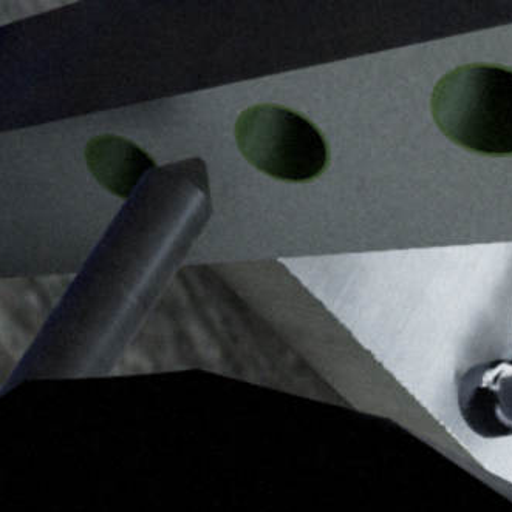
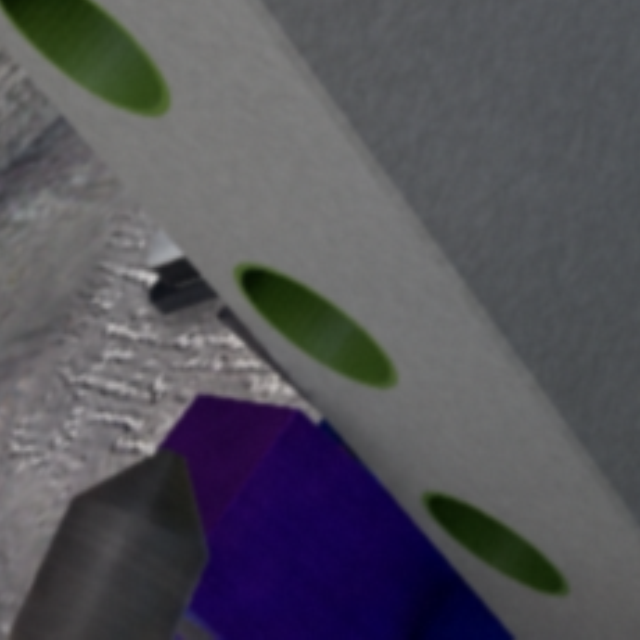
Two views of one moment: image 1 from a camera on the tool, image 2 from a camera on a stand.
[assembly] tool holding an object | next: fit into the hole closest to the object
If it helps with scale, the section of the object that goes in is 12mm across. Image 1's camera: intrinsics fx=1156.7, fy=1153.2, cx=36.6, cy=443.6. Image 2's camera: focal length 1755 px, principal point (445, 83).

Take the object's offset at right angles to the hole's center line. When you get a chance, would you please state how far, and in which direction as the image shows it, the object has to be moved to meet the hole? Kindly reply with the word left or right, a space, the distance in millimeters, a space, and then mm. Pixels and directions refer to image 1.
right 9.2 mm
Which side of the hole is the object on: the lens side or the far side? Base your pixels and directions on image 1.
the lens side
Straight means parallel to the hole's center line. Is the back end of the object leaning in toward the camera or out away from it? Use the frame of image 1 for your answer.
away
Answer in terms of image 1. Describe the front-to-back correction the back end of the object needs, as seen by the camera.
Leaning toward the camera
